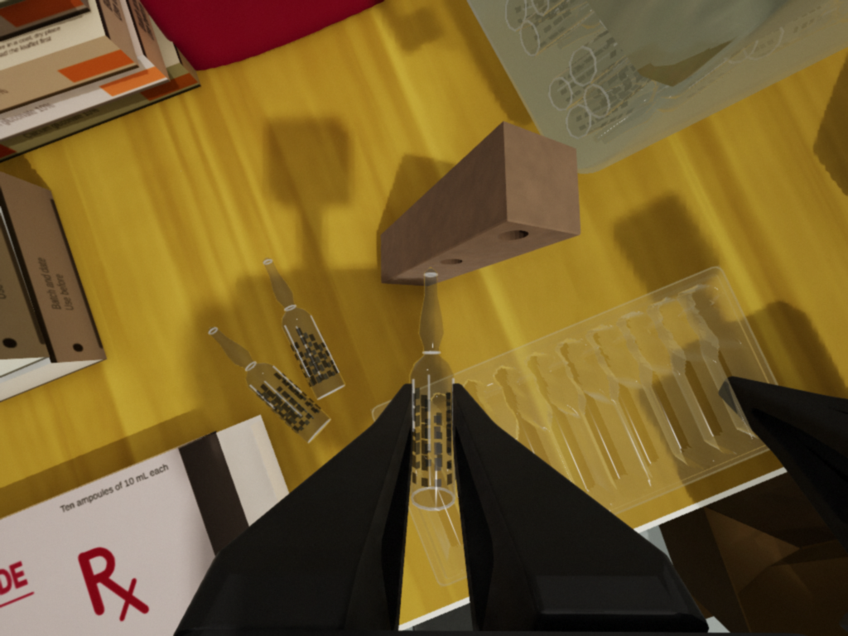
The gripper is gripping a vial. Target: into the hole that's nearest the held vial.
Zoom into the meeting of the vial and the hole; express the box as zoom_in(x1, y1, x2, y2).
zoom_in(380, 230, 500, 350)
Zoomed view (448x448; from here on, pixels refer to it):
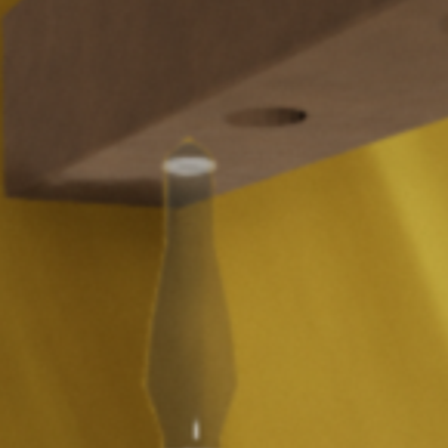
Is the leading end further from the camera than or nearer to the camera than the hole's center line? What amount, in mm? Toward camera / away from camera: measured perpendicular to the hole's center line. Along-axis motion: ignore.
nearer, 5.2 mm
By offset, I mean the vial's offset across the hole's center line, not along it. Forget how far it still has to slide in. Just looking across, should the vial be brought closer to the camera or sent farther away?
farther away
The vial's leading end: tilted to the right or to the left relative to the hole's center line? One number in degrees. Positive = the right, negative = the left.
1
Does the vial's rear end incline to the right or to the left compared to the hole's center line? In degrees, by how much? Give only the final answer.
left, 1 degree
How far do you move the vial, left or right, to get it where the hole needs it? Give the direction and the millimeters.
7.9 mm right
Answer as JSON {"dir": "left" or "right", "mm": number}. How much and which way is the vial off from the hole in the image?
{"dir": "left", "mm": 7.9}
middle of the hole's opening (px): [265, 117]
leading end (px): [188, 136]
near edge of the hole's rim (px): [266, 107]
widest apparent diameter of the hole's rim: 84 px
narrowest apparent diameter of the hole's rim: 20 px
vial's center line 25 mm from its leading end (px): [191, 385]
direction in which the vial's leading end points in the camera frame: [-0.01, -1.00, 0.07]
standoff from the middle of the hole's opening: 2.9 mm
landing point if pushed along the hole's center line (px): [188, 108]
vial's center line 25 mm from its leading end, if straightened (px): [194, 385]
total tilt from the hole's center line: 1 degree
